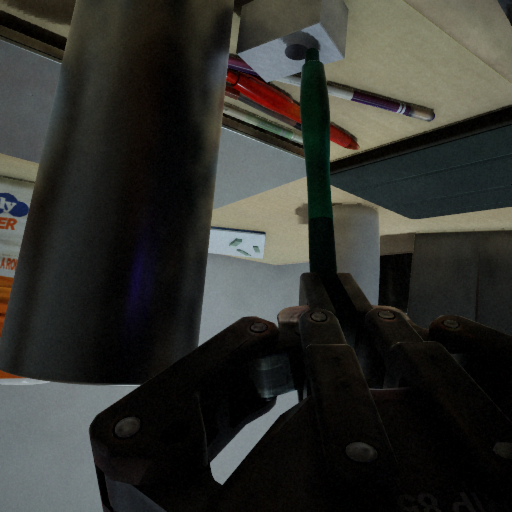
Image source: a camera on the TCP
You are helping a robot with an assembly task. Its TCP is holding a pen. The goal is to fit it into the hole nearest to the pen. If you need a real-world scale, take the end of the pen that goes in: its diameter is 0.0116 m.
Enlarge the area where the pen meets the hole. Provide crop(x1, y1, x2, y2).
crop(230, 0, 360, 130)
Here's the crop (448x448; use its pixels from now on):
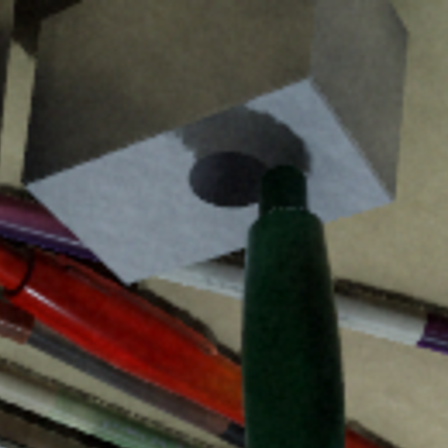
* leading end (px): [282, 177]
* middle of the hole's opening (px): [230, 180]
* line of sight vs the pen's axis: 50°
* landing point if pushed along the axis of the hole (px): [282, 169]
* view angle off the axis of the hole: 54°
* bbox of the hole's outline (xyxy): [188, 151, 273, 208]
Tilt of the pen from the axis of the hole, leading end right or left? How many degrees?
left, 7°
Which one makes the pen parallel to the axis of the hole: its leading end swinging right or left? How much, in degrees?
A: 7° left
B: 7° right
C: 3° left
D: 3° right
B
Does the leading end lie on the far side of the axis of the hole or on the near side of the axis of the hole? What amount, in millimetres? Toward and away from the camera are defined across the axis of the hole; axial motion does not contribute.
near side, 3.1 mm
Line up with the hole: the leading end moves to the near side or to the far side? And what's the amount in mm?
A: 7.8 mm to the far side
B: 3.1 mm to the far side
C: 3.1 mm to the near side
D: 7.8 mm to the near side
B
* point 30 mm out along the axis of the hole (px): [211, 370]
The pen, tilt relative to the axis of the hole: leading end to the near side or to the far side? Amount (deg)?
far side, 5°
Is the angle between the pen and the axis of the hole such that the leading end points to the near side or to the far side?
far side
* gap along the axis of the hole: 1.3 mm
